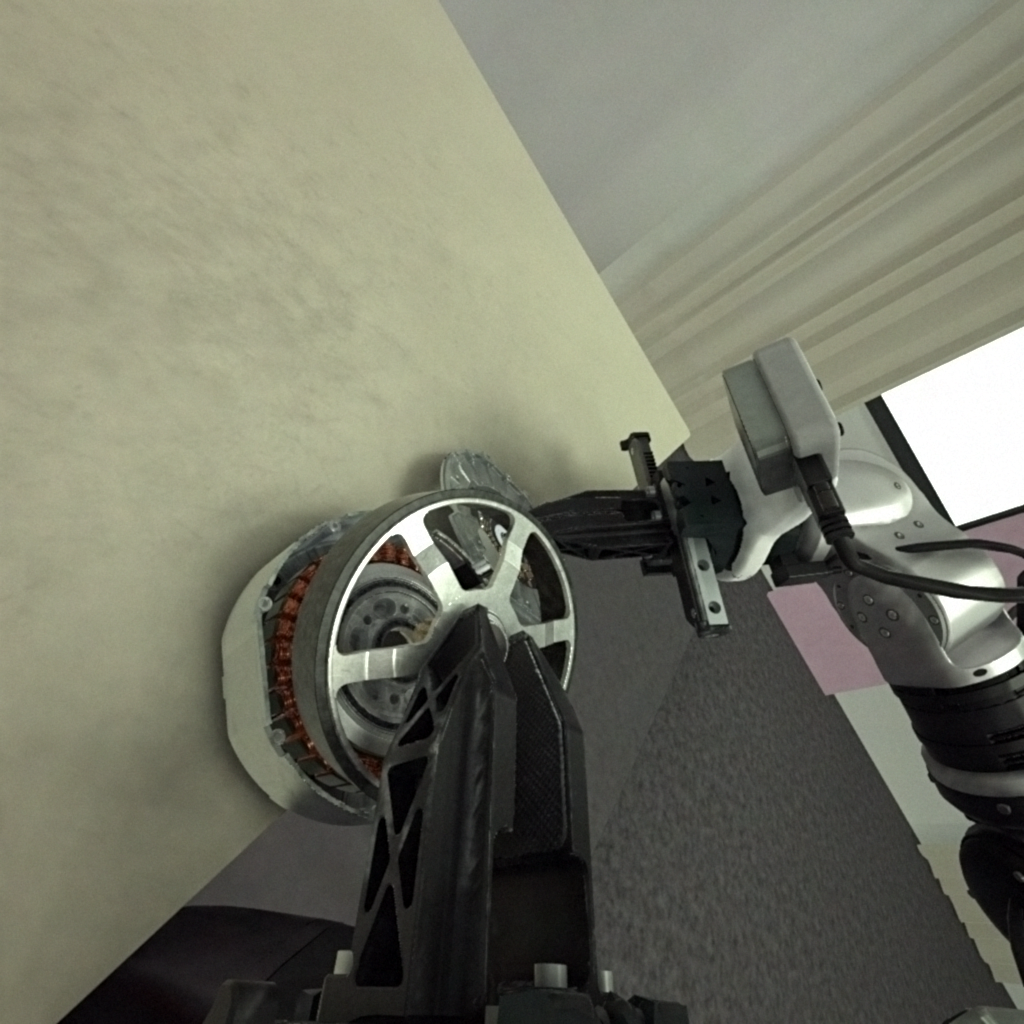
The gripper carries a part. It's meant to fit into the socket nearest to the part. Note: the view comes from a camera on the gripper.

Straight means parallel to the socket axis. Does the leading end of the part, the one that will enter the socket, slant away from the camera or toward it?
away
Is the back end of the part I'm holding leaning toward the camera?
Yes.
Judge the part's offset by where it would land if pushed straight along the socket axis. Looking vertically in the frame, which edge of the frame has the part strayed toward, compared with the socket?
The top edge
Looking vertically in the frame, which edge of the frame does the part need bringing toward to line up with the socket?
The bottom edge
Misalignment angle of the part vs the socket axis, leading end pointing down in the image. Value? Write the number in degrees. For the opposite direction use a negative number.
-19
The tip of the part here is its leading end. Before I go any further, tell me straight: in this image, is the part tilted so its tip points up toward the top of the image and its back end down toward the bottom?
Yes
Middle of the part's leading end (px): (421, 633)
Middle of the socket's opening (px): (403, 650)
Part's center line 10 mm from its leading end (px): (439, 637)
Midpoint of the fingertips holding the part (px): (498, 622)
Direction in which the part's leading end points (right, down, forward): [-0.65, 0.04, 0.76]
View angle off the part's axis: 33°
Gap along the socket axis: 11.0 mm
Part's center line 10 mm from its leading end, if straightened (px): (441, 624)
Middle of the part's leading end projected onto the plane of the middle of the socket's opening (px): (400, 642)
